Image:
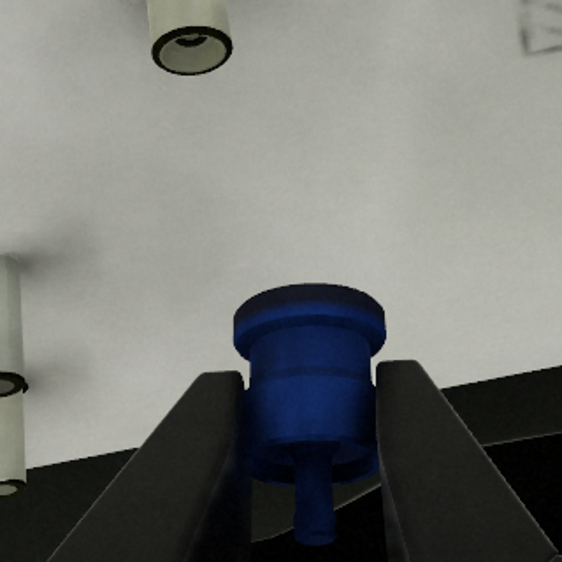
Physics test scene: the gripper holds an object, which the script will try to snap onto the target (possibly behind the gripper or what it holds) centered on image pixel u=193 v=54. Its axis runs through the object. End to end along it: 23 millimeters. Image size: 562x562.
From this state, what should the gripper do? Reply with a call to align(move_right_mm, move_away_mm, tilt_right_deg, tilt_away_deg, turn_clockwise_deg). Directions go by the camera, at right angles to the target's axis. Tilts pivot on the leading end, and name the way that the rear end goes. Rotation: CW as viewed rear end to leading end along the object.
align(-8.0, -4.2, 7, -1, 0)
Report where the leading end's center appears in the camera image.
(309, 312)
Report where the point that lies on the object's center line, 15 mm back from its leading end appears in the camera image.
(312, 460)
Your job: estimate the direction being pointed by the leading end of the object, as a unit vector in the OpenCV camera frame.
[-0.02, -0.84, 0.54]
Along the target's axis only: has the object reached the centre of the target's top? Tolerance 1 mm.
No
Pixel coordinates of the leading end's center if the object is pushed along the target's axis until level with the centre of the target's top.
(270, 66)
